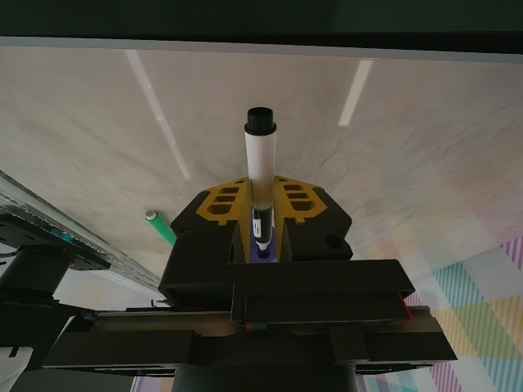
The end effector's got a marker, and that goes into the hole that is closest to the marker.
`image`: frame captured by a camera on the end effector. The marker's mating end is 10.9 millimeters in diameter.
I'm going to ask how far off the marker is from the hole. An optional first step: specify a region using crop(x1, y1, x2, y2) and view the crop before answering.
crop(200, 190, 300, 290)
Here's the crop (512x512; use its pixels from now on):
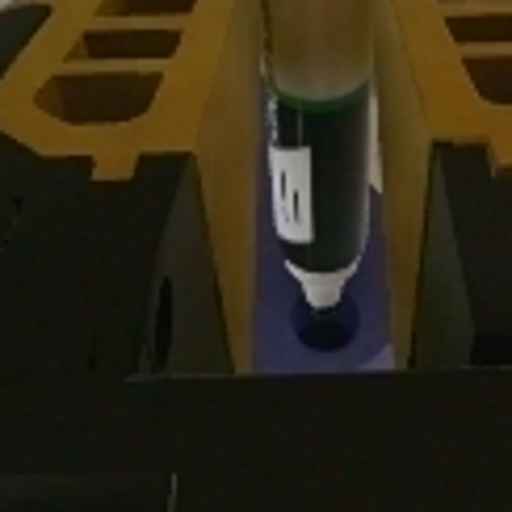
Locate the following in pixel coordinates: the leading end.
(323, 314)
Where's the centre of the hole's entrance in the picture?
(325, 317)
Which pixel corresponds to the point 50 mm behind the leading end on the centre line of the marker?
(319, 147)
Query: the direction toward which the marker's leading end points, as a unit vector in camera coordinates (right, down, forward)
[0.02, 0.72, 0.69]
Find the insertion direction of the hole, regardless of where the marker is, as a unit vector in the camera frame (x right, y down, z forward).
[0.00, 0.61, 0.79]
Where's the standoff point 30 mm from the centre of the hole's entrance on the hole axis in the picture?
(327, 249)
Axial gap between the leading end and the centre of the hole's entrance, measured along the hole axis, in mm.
0.9 mm
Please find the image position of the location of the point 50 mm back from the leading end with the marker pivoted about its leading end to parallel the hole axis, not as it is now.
(326, 187)
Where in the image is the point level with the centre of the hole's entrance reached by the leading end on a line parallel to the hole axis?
(323, 316)
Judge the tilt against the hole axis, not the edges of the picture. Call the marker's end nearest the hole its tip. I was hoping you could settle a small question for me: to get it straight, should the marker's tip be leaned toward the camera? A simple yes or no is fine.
No
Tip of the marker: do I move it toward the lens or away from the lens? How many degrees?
Away from the lens, 8°
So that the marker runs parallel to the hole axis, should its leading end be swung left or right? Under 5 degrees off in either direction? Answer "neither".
neither
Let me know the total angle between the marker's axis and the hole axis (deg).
8 degrees
